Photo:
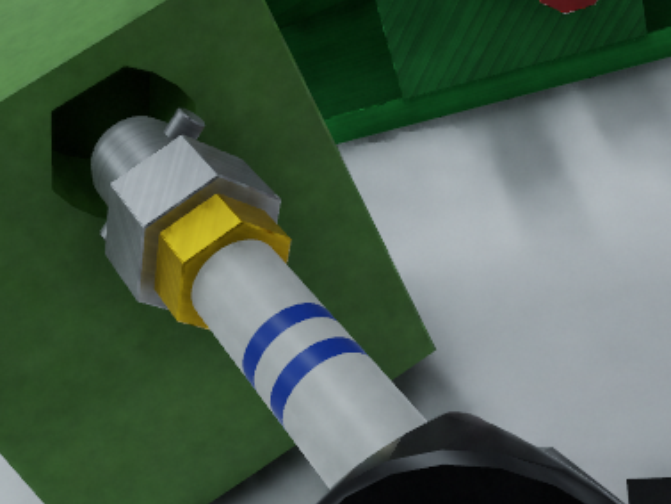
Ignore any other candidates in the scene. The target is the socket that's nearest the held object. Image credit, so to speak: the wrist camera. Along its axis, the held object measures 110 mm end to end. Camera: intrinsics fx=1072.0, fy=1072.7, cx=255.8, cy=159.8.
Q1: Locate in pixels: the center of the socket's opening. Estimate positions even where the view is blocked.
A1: [124, 146]
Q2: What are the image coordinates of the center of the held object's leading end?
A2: [131, 154]
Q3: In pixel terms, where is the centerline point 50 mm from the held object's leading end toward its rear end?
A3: [288, 345]
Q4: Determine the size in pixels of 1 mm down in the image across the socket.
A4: 5.6
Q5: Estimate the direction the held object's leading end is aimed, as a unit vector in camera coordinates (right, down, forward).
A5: [-0.49, -0.50, 0.72]
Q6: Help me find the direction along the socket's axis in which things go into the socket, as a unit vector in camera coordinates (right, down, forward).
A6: [-0.36, -0.39, 0.85]
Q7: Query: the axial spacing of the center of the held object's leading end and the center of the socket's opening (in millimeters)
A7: 3.2 mm
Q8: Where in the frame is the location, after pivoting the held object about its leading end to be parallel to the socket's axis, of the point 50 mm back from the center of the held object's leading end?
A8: [237, 311]
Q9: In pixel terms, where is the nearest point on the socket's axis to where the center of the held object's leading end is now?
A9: [129, 153]
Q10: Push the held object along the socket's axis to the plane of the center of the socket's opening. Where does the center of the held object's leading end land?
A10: [126, 146]
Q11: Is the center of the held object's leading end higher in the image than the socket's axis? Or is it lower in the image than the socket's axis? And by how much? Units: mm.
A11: lower, 0.1 mm
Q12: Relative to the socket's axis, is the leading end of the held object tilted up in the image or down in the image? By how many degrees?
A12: up, 9 degrees
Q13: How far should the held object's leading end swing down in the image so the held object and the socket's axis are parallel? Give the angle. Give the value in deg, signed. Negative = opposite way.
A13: +9
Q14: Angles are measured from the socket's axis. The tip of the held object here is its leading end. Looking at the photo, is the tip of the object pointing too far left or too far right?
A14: It's pointing too far left.
